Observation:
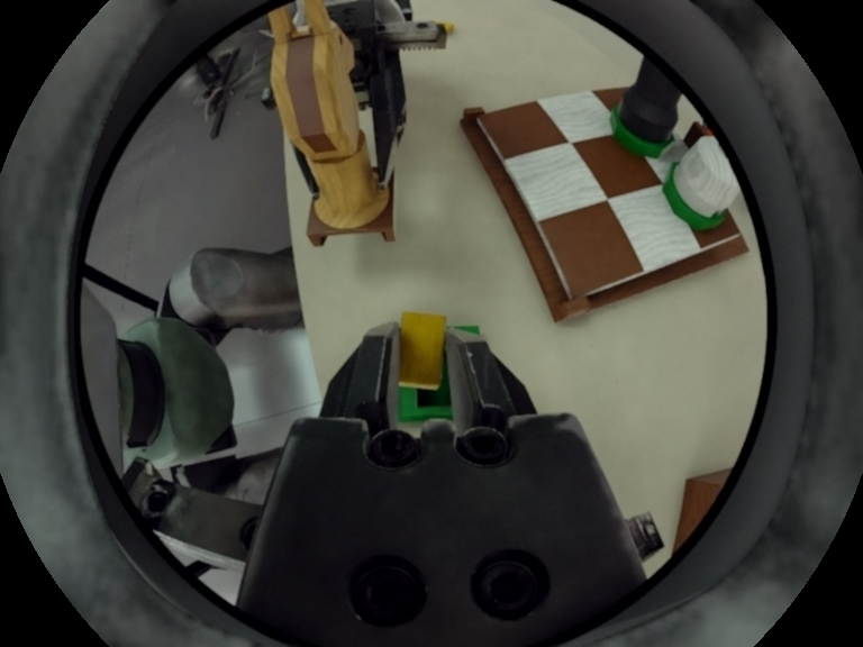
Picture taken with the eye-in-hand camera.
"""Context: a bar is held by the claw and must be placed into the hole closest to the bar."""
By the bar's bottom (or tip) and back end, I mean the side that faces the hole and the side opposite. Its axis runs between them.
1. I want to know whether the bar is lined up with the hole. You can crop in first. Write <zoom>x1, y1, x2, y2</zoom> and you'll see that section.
<zoom>340, 290, 520, 470</zoom>
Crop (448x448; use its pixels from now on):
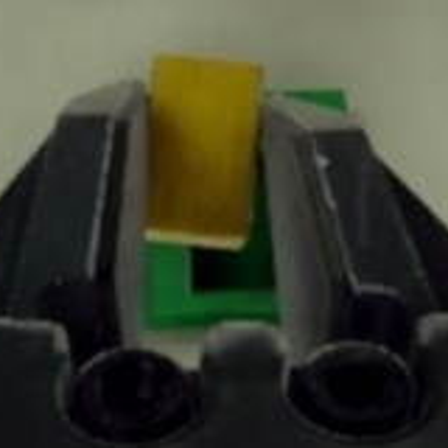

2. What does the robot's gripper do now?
Turn the bar 8 degrees counterclockwise, as seen from its back end. Shift the bar 6 mm right and 7 mm down in the image. Then slide it straight in.

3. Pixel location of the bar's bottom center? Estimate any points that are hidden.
[200, 161]

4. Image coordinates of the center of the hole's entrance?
[235, 214]

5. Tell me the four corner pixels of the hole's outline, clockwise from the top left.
[183, 138], [282, 135], [289, 290], [187, 294]

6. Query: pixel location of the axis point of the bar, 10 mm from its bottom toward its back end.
[200, 150]

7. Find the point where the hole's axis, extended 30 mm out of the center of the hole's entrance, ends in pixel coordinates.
[241, 193]

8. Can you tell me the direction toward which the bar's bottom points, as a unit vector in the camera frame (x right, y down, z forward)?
[-0.03, 0.27, 0.96]

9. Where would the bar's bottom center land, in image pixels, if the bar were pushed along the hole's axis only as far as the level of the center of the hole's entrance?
[202, 175]

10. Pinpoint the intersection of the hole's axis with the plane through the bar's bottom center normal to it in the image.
[238, 205]

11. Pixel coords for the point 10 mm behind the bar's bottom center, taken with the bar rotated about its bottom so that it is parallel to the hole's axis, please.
[199, 150]
